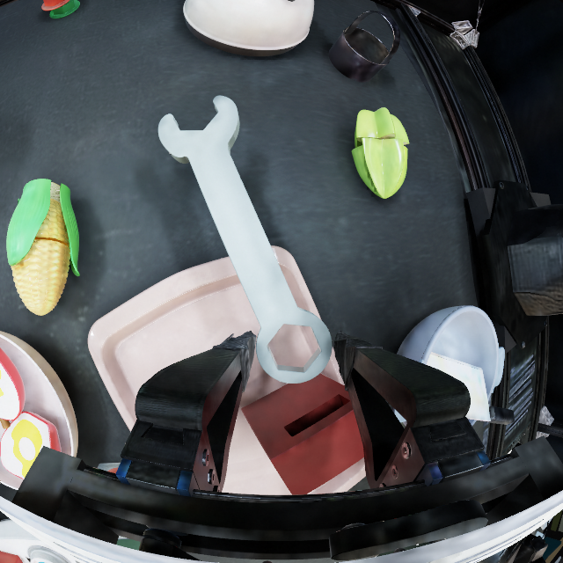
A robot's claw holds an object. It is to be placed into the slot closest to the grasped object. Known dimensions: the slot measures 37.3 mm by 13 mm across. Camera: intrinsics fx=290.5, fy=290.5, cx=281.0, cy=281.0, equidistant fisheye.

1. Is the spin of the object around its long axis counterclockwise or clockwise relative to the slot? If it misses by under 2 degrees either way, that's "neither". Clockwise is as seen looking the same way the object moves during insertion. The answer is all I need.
Clockwise
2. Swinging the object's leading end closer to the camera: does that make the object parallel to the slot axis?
No
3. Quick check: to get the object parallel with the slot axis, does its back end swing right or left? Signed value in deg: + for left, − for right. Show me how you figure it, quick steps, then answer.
Leading end at (308,377)
50 mm back along its center line: (268,289)
If it were straight, that would be at (270,288)
The difference has a component of 1.9 px left
At about 2.06 px/mm, that's 1.9 / 2.06 = 0.9 mm
Its back end leans asin(0.9 / 50) = 1° that way, so its leading end points right
=> -1
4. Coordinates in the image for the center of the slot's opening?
(316,414)
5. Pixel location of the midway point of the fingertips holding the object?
(293,338)
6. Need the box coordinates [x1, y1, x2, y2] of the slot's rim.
[283, 394, 350, 437]
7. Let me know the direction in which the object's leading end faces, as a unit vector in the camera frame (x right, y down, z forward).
[0.41, 0.91, 0.03]
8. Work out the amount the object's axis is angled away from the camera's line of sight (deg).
69 degrees
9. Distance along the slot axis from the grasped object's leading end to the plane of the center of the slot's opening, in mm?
23.2 mm
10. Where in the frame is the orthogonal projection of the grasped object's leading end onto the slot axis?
(301,380)
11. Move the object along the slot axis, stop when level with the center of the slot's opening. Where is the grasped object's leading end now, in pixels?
(323,411)
